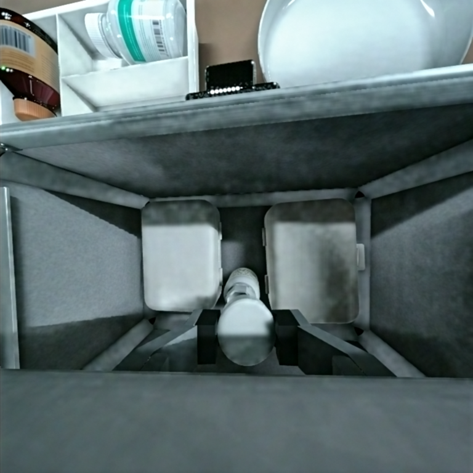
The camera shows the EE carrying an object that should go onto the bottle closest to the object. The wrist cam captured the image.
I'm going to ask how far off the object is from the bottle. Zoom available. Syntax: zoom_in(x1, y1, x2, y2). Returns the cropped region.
zoom_in(200, 250, 310, 360)
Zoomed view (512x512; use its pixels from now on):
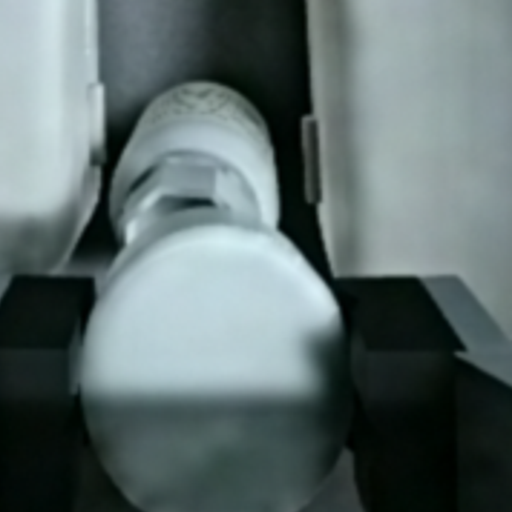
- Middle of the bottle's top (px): (184, 254)
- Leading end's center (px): (210, 330)
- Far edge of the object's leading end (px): (197, 465)
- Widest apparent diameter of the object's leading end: 260 px
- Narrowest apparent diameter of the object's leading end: 233 px
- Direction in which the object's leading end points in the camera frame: [0.01, 0.24, 0.97]
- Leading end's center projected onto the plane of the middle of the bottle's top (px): (217, 233)
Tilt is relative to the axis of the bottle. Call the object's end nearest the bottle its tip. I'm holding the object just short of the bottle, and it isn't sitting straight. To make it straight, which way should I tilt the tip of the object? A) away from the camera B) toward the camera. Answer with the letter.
B
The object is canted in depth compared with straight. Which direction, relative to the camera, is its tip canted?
Away from the camera
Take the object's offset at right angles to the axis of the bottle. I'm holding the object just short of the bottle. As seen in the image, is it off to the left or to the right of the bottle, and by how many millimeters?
To the right, 5.0 mm
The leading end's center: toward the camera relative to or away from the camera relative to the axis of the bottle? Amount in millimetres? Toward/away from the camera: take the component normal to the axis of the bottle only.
4.6 mm toward
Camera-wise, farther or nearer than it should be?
Nearer
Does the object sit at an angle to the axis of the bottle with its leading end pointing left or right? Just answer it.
Left
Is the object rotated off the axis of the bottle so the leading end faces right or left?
Left
